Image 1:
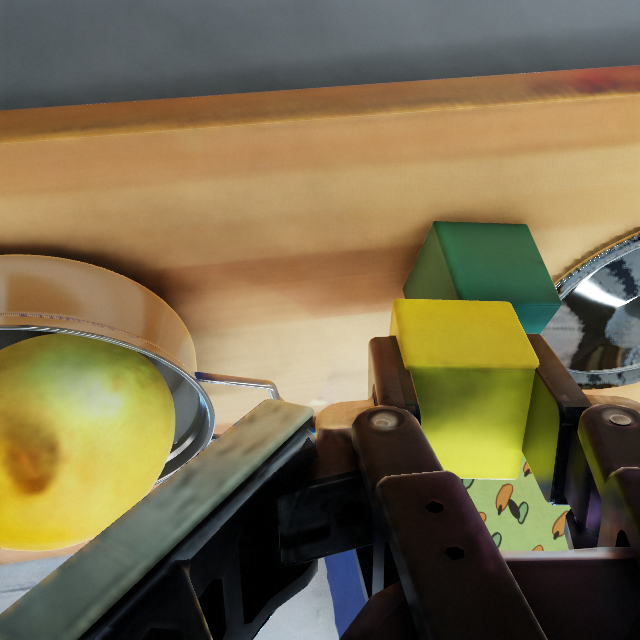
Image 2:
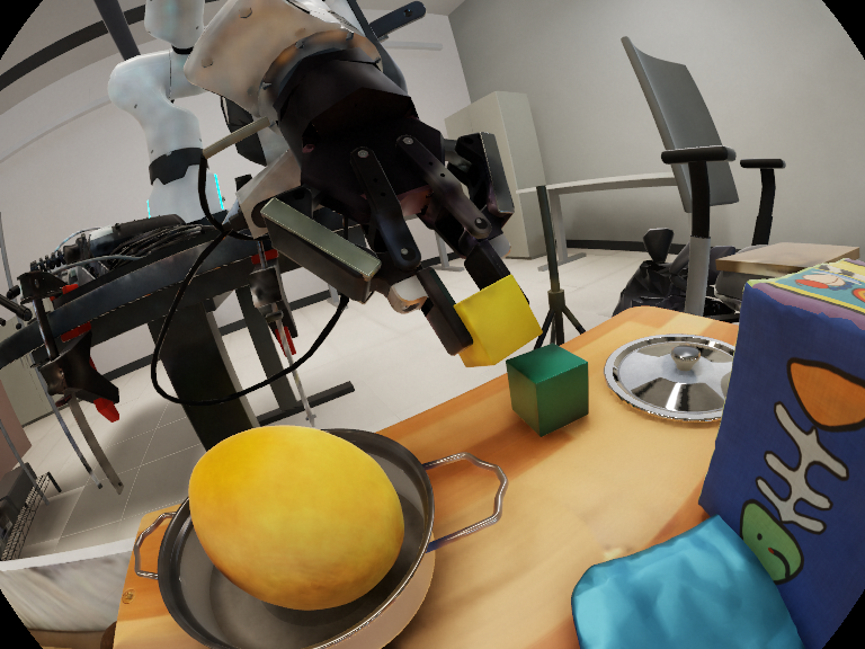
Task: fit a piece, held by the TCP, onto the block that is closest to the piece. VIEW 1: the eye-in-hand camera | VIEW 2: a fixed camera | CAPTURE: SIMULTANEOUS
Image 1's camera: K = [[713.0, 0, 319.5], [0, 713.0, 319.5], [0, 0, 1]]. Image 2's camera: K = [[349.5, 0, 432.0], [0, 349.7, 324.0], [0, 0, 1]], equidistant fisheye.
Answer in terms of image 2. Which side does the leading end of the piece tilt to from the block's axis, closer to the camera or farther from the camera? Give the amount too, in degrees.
closer, 13°

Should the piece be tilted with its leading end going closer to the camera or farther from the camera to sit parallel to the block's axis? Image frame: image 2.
farther

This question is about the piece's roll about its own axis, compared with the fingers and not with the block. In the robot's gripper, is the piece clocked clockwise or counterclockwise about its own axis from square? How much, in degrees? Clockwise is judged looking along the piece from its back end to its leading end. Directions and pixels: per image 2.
clockwise, 3°

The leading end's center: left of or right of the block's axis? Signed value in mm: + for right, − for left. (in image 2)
-19

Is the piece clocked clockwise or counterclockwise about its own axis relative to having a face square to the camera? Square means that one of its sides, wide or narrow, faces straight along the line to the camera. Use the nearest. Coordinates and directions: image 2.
counterclockwise

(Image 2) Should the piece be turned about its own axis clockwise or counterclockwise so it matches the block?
clockwise

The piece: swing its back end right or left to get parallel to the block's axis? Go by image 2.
right

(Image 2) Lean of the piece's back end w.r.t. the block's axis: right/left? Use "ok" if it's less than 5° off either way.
left
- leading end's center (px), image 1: (443, 352)
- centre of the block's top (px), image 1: (491, 337)
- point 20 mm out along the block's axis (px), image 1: (514, 401)
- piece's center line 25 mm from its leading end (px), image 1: (461, 415)
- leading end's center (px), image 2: (503, 351)
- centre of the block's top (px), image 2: (545, 360)
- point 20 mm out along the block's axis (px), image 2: (541, 320)
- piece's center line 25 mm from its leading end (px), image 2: (477, 303)
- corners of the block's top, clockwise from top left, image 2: (503, 359), (553, 341), (589, 361), (536, 383)
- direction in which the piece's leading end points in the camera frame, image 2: [0.48, 0.88, 0.00]
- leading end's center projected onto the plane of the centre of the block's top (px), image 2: (505, 368)
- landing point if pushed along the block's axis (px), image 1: (435, 324)
